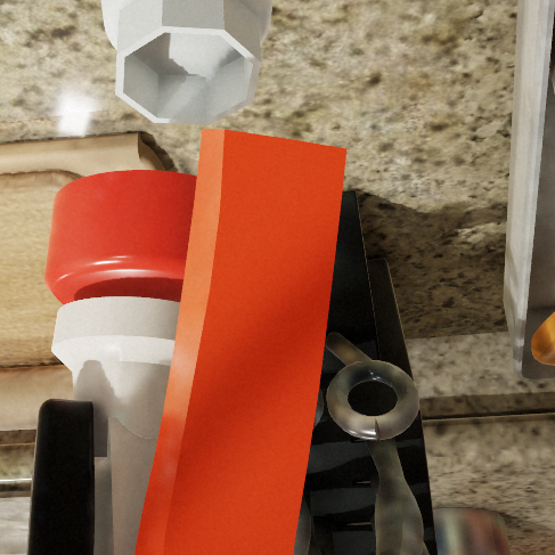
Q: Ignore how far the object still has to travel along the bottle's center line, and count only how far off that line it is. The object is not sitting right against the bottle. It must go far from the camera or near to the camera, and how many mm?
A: Near to the camera, by 3 mm.
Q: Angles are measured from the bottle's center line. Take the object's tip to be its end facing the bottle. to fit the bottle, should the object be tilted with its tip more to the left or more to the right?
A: left
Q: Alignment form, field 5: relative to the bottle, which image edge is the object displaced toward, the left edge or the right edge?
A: Left edge
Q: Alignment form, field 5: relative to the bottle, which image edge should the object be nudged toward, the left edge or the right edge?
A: Right edge
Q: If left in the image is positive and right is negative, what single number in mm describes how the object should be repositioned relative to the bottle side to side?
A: -5 mm
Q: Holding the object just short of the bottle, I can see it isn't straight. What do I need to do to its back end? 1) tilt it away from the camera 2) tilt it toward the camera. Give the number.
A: 2
